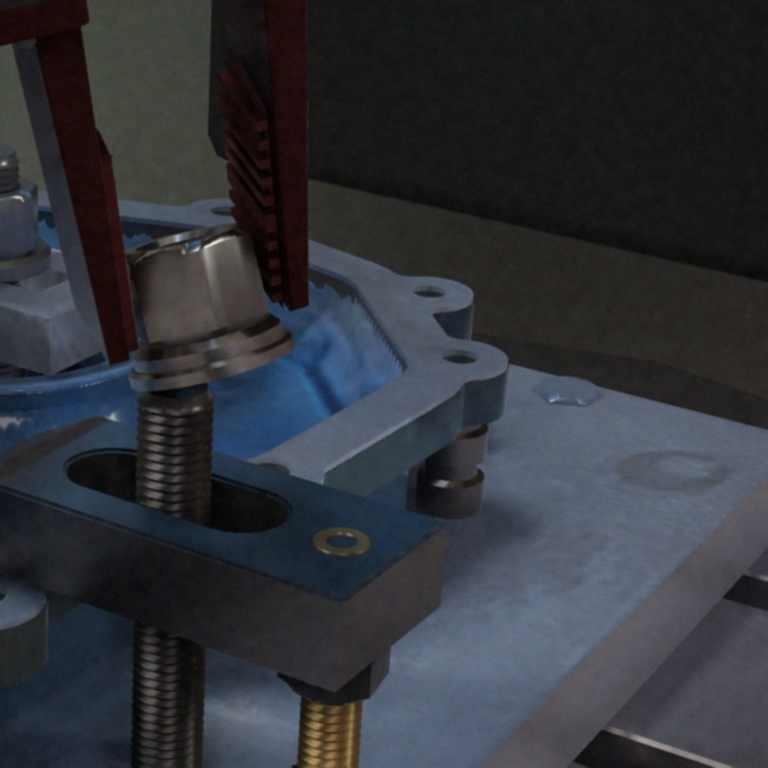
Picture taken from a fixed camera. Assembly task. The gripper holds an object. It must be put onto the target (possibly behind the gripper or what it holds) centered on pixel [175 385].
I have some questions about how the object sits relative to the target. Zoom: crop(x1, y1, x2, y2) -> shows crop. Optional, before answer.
crop(90, 220, 330, 460)
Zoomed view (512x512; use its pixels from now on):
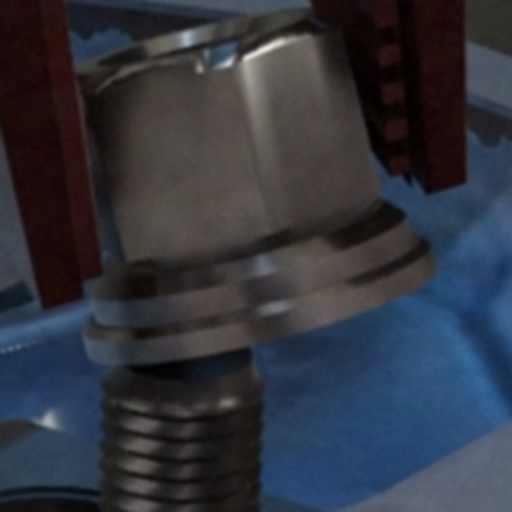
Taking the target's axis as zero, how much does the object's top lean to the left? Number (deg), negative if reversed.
15.8
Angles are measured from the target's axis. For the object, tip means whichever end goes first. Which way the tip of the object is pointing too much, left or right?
It points too much to the right.
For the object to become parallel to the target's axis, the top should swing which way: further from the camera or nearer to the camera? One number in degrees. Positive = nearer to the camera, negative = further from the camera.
12.4
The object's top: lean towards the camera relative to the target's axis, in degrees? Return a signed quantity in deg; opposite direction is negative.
-12.4
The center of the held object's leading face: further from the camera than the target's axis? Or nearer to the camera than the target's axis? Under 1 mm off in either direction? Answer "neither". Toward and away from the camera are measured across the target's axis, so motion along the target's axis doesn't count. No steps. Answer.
nearer
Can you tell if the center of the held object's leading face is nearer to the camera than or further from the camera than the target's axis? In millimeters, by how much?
nearer, 3.2 mm
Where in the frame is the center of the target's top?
(183, 353)
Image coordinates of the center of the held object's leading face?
(263, 311)
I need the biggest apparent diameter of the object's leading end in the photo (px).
360 px
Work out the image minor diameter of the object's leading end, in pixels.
59 px
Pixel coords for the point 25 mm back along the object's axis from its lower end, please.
(193, 40)
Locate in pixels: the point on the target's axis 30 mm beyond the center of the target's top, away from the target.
(190, 37)
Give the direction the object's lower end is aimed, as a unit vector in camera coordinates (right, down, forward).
[0.23, 0.95, 0.19]
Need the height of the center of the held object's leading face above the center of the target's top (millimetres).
5.6 mm
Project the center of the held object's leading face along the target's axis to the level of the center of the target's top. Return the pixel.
(261, 369)
